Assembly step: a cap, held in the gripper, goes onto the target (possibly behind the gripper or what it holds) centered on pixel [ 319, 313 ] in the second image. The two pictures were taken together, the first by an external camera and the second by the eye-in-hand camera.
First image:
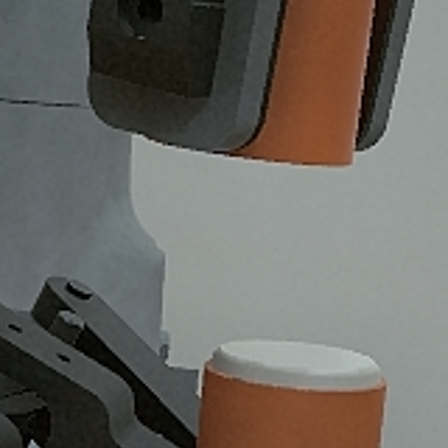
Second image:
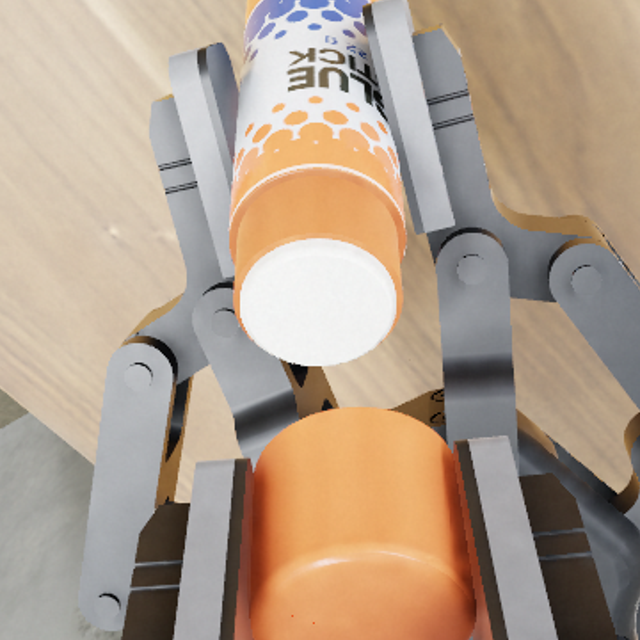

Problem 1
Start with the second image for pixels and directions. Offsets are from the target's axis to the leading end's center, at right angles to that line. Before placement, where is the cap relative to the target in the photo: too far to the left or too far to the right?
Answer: It's too far to the right.
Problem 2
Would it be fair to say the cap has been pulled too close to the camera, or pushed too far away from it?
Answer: pushed
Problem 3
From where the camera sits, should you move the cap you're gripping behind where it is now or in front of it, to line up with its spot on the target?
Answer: In front
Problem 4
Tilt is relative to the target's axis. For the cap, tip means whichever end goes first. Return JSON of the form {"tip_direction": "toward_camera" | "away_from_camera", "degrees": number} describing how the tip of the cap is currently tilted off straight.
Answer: {"tip_direction": "away_from_camera", "degrees": 3}
